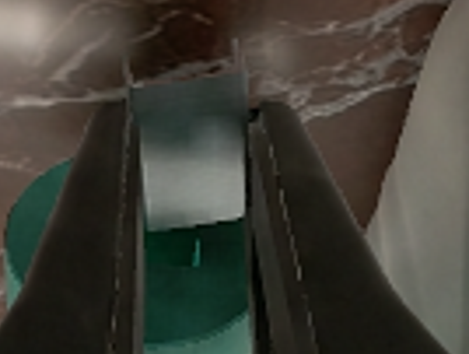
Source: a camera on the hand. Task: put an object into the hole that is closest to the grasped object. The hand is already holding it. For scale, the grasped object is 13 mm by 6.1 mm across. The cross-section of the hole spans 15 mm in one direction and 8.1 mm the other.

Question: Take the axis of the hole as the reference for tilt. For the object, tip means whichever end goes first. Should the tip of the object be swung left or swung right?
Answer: It should be swung left.

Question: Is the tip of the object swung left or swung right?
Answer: It's swung right.

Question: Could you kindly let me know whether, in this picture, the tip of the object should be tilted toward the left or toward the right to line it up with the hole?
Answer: The tip should be tilted toward the left.

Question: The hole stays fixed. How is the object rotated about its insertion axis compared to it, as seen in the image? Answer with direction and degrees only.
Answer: counterclockwise 13.2 degrees

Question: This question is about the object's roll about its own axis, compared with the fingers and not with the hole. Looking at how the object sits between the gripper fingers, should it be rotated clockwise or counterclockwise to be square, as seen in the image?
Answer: Clockwise

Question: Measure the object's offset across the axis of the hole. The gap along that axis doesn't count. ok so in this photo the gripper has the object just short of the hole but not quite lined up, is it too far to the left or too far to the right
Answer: too far to the right

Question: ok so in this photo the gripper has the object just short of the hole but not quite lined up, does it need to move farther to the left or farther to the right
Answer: farther to the left
